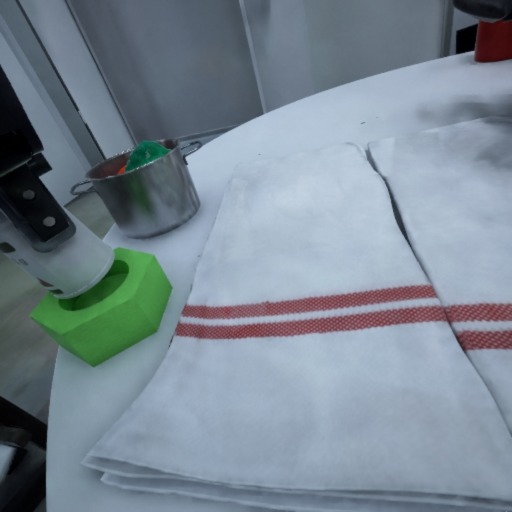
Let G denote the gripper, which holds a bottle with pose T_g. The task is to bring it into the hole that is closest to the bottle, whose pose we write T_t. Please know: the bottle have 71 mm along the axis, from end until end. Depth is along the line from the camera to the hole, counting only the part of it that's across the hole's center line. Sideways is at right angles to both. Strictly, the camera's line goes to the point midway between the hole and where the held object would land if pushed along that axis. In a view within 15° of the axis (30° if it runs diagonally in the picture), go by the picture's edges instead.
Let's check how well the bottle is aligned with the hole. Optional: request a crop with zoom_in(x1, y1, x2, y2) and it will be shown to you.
zoom_in(40, 210, 190, 360)
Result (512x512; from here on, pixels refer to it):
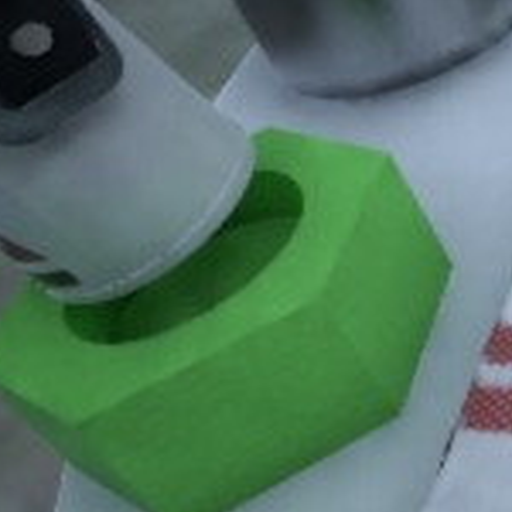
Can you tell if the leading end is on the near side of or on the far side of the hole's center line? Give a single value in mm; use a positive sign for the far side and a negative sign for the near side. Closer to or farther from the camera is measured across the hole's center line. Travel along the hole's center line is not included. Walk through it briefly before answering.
Leading end at [151, 208], hole at [186, 249]
Gap along the axis ≈ 6.5 mm
Pushed straight in, it lands at [170, 233]
Its miss has a component of 21.7 px to the far side
Scale that way ≈ 2.4 px/mm
Offset = 21.7 / 2.4 = 9.0 mm
Final answer: 9.0
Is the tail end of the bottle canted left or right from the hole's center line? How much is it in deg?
8° left
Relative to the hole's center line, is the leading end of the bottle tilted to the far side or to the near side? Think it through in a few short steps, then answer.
Leading end at [151, 208]
20 mm back along its center line: [72, 135]
If it were straight, that would be at [86, 124]
The difference has a component of 1.8 px to the near side
At about 2.01 px/mm, that's 1.8 / 2.01 = 0.9 mm
Its tail end leans asin(0.9 / 20) = 3° that way, so its leading end points to the far side
Final answer: Far side
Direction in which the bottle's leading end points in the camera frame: [0.31, 0.68, 0.67]
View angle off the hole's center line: 63°
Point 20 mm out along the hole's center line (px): [122, 166]
